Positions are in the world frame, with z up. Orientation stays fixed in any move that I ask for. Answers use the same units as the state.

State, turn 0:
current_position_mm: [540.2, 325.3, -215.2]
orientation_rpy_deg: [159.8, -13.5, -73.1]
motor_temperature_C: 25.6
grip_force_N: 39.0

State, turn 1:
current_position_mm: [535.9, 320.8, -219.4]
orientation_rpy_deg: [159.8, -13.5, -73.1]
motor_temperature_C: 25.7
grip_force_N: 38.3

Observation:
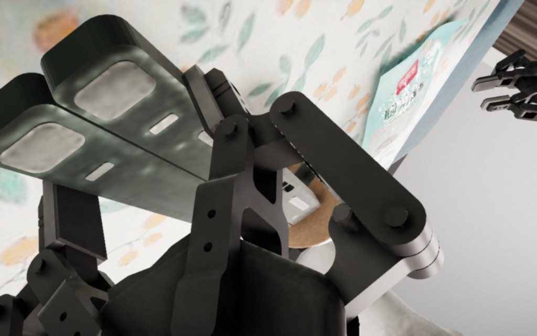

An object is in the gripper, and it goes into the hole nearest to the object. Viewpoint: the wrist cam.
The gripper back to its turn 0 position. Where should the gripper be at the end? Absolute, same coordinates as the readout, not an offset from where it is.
[540.2, 325.3, -215.2]

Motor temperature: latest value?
25.7 C
